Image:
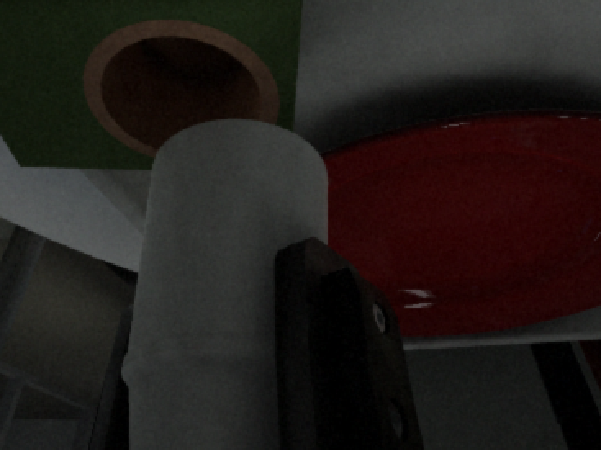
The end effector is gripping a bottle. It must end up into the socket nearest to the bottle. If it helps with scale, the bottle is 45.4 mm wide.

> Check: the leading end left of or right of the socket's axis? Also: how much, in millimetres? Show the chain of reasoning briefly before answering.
Leading end at x=239, y=178, socket at x=181, y=103
Gap along the axis ≈ 22.3 mm
Pushed straight in, it lands at x=244, y=118
Its miss has a component of 64.1 px right
Scale that way ≈ 3.42 px/mm
Offset = 64.1 / 3.42 = 18.7 mm
Answer: Right, 18.7 mm

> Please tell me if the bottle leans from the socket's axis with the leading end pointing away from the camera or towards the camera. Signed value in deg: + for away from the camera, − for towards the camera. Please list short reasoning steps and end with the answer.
If it were straight, the bottle would be seen about 53° from end-on
It's seen about 53° from end-on
Its rear end leans 53 - 53 = 0°
Answer: 0

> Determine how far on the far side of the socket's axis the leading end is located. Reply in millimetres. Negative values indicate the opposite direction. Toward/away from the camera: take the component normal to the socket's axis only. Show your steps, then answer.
Leading end at x=239, y=178, socket at x=181, y=103
Gap along the axis ≈ 22.3 mm
Pushed straight in, it lands at x=244, y=118
Its miss has a component of 5.7 px away from the camera
Scale that way ≈ 2.41 px/mm
Offset = 5.7 / 2.41 = 2.4 mm
Answer: 2.4
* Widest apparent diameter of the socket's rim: 164 px
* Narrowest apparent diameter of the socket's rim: 116 px
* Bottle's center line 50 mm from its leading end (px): x=225, y=389
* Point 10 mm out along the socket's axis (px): x=176, y=128
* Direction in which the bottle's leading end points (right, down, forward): [0.06, -0.73, 0.68]
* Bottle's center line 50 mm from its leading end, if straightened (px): x=222, y=389
